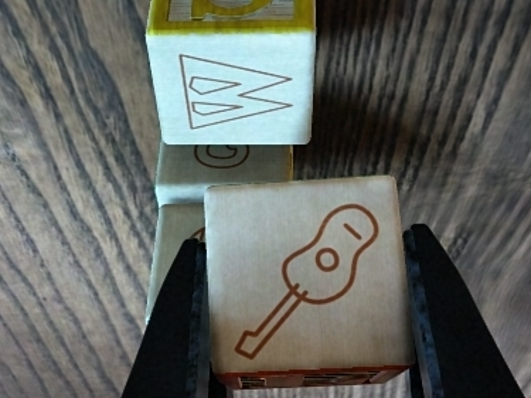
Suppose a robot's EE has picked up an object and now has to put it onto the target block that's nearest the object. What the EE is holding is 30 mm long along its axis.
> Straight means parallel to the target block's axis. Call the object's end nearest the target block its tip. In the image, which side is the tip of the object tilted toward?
Left
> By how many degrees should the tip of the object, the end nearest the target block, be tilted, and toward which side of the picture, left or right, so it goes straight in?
5° to the right
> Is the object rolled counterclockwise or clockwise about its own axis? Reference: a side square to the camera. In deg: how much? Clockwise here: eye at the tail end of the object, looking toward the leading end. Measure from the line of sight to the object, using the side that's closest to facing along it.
3° clockwise
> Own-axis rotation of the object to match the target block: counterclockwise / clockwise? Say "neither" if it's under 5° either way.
neither
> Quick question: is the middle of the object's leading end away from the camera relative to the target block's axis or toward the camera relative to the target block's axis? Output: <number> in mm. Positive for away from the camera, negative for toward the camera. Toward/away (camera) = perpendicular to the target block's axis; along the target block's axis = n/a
3.0
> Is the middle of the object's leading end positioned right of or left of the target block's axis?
Right
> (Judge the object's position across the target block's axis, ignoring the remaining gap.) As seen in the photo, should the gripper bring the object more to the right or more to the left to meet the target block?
It should bring it more to the left.
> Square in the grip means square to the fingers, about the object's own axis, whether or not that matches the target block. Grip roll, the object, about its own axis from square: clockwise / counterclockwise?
Clockwise
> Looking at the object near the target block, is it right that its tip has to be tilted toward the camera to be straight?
No
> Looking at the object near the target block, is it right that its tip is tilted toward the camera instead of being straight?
Yes
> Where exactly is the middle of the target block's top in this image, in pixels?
(232, 95)
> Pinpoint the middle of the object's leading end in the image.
(295, 205)
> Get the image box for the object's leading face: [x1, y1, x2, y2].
[203, 171, 396, 232]
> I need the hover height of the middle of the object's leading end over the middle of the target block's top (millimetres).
23.0
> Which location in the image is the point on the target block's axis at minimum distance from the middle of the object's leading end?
(226, 192)
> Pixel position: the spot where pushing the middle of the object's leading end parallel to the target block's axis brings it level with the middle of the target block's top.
(295, 107)
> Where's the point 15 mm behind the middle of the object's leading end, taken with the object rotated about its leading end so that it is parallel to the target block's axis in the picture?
(295, 279)
